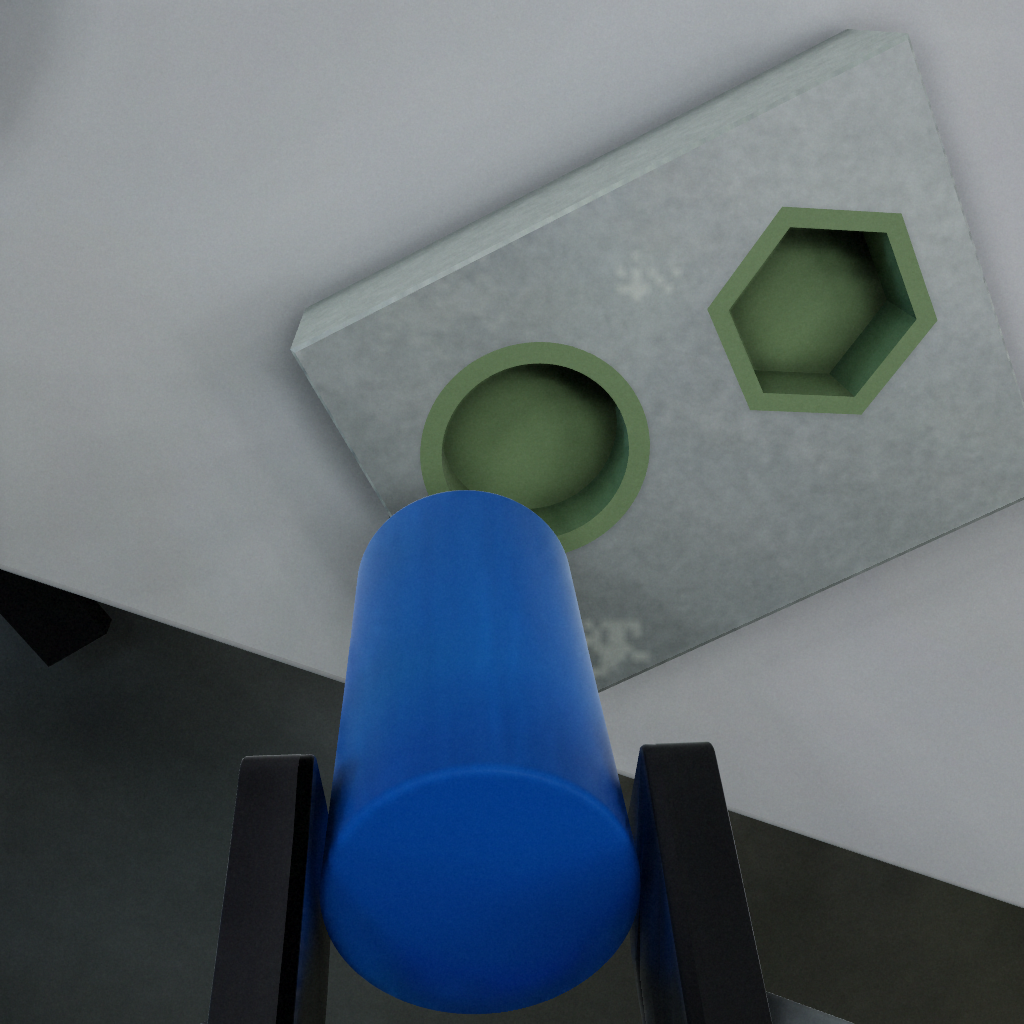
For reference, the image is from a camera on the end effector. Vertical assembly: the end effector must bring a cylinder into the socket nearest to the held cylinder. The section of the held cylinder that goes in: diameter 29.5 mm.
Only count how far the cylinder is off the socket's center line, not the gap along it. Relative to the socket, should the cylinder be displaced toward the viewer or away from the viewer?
Toward the viewer
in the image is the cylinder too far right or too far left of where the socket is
too far left
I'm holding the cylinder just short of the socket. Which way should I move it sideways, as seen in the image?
Right.
